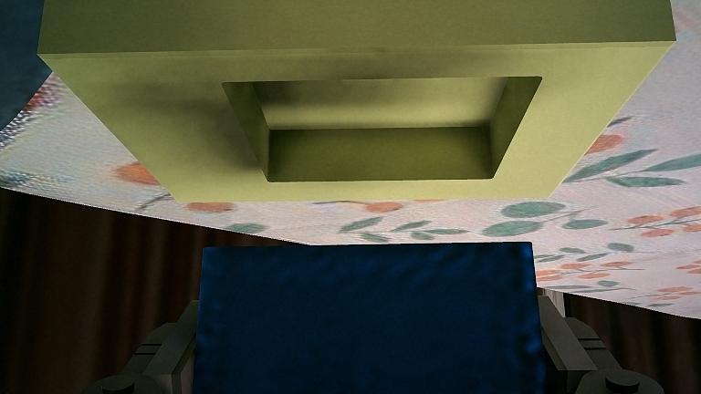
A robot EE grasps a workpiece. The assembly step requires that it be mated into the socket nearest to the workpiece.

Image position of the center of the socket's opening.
(380, 139)
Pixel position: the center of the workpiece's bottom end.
(368, 287)
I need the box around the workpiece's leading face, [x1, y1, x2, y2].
[201, 241, 533, 319]
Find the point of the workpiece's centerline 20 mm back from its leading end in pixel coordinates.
(369, 375)
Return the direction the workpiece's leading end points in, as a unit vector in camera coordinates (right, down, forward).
[-0.01, -0.92, 0.38]
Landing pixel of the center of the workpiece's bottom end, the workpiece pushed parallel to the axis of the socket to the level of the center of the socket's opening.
(366, 143)
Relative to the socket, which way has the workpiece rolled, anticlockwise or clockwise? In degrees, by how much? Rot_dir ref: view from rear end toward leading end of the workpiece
0°
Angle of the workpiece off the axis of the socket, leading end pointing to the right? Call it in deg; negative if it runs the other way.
0
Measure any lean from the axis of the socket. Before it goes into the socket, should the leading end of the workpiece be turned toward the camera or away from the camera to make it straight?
toward
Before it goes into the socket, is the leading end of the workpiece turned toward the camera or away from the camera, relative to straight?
away
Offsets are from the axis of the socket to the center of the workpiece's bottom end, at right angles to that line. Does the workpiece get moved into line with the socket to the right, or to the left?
right
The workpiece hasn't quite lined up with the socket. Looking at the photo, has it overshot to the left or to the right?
It has overshot to the left.
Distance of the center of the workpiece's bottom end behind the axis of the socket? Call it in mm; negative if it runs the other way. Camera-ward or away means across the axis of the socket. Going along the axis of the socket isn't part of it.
3.0
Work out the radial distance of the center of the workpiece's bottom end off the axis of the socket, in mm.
4.4 mm
